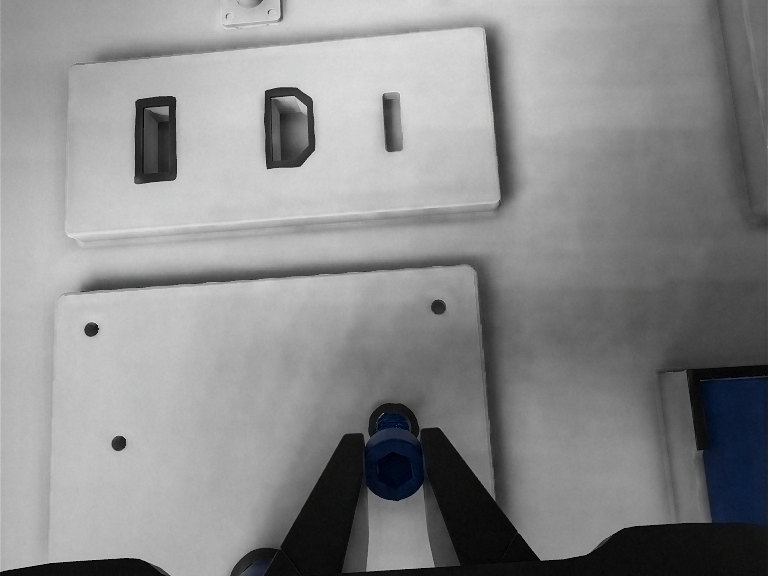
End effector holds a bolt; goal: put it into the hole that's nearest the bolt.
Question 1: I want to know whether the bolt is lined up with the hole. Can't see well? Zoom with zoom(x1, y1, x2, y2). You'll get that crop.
zoom(340, 380, 440, 480)
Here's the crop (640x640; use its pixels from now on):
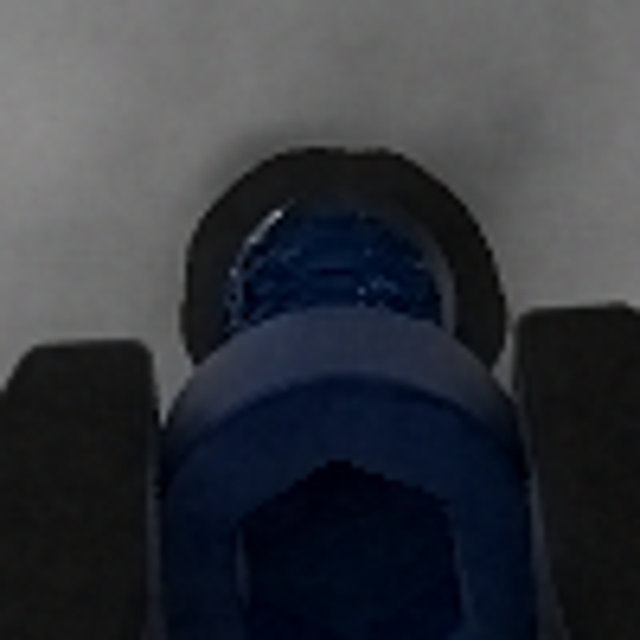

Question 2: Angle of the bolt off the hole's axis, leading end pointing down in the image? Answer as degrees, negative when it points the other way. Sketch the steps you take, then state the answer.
Leading end at [332, 312]
20 mm back along its center line: [342, 490]
If it were straight, that would be at [295, 342]
The difference has a component of 149.9 px down in the image
At about 31.21 px/mm, that's 149.9 / 31.21 = 4.8 mm
Its rear end leans asin(4.8 / 20) = 14° that way, so its leading end points up in the image
Answer: -14

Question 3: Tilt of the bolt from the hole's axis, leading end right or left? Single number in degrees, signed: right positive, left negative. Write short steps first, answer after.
Leading end at [332, 312]
20 mm back along its center line: [342, 490]
If it were straight, that would be at [295, 342]
The difference has a component of 45.0 px right
At about 30.36 px/mm, that's 45.0 / 30.36 = 1.5 mm
Its rear end leans asin(1.5 / 20) = 4° that way, so its leading end points left
Answer: -4

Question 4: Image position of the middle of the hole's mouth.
[341, 307]

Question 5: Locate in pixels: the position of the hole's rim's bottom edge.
[341, 425]

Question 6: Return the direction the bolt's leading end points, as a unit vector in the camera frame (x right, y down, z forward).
[0.00, -0.08, 1.00]

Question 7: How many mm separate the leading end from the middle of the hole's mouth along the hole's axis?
Can't tell exactly from nearly end-on: roughly 0 to 18 mm. A side view would help.

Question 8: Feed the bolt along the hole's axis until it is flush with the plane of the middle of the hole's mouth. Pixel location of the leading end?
[337, 308]

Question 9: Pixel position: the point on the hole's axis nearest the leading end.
[336, 310]
